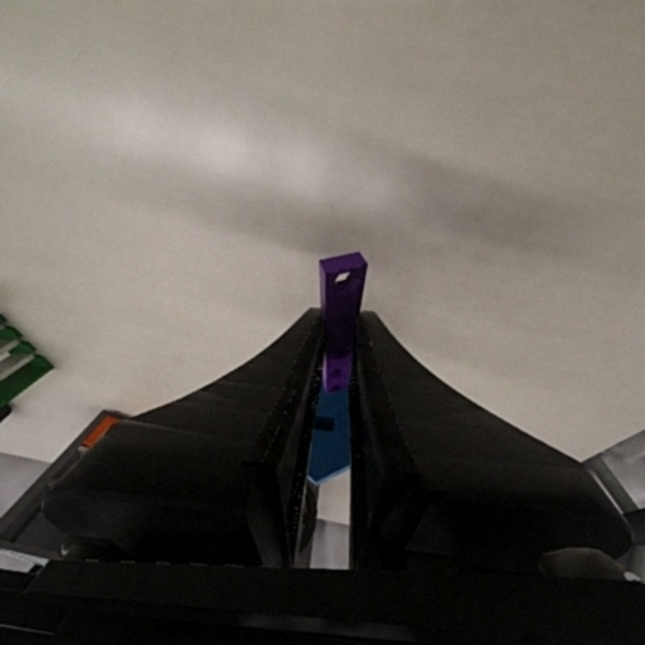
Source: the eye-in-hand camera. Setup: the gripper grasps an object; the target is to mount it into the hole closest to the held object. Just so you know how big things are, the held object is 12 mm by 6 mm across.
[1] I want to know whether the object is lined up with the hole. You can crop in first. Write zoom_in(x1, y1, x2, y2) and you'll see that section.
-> zoom_in(290, 340, 420, 470)
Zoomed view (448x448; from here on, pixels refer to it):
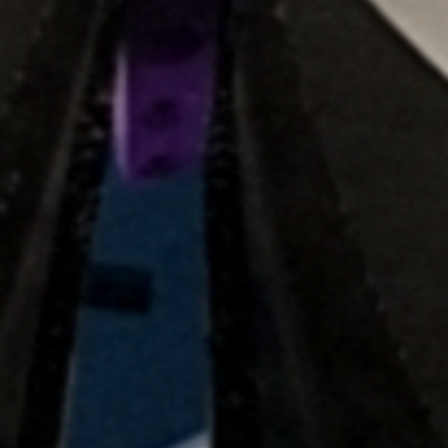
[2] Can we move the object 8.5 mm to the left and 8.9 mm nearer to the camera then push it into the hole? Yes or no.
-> No. Twist the object 23.8° clockwise, as seen from its back end. Then make that move, and push it straight in.
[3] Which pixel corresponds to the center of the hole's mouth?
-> (112, 286)
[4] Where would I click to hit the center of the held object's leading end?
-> (157, 161)
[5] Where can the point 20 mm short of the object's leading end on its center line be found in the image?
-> (161, 104)
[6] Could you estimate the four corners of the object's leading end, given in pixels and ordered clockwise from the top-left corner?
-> (115, 154), (186, 133), (200, 167), (127, 190)
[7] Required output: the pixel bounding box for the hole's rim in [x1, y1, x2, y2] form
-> [70, 259, 152, 314]
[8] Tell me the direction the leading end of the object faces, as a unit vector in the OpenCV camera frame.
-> [0.02, 0.60, 0.80]
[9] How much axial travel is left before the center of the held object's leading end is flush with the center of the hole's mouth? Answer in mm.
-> Can't tell exactly at this size: probably 30 to 48 mm. A closer look would help.
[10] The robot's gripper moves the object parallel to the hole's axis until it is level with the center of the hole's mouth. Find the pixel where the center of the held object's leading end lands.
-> (156, 236)
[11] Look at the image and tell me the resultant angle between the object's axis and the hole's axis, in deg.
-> 1.9
